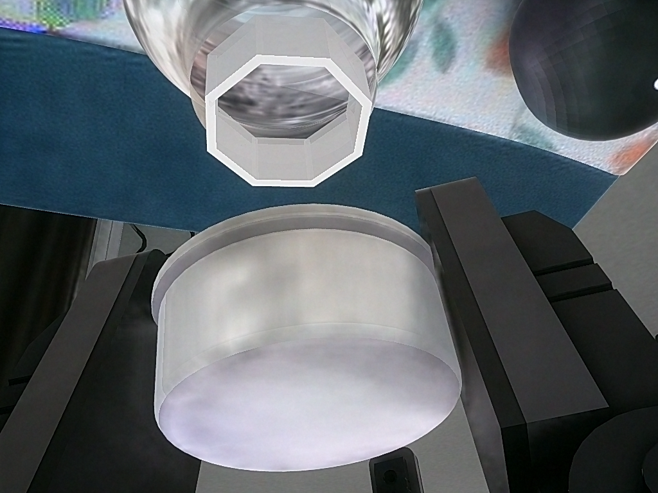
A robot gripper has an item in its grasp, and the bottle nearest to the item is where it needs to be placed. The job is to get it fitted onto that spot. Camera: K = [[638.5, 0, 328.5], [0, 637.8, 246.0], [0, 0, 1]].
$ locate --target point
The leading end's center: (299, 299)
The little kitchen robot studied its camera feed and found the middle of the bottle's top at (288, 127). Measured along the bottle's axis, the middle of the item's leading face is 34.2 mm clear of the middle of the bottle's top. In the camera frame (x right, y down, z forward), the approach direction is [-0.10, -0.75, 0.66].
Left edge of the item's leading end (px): (155, 314)
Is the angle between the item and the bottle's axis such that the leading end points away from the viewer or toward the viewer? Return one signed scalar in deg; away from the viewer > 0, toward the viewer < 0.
-3
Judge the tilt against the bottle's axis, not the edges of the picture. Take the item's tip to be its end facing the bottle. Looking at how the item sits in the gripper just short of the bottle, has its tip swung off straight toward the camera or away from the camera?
Its tip has swung 3° toward the camera.
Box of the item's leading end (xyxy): [152, 201, 440, 368]
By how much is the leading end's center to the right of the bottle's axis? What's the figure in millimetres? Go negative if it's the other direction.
-0.5
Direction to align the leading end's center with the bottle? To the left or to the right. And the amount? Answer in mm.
0.5 mm right
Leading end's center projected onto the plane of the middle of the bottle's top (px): (283, 111)
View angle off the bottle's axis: 38 degrees
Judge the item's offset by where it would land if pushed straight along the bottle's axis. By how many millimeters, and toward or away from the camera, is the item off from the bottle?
3.0 mm toward the camera.
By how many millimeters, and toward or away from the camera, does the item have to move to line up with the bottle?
3.0 mm away from the camera.
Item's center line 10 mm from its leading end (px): (307, 381)
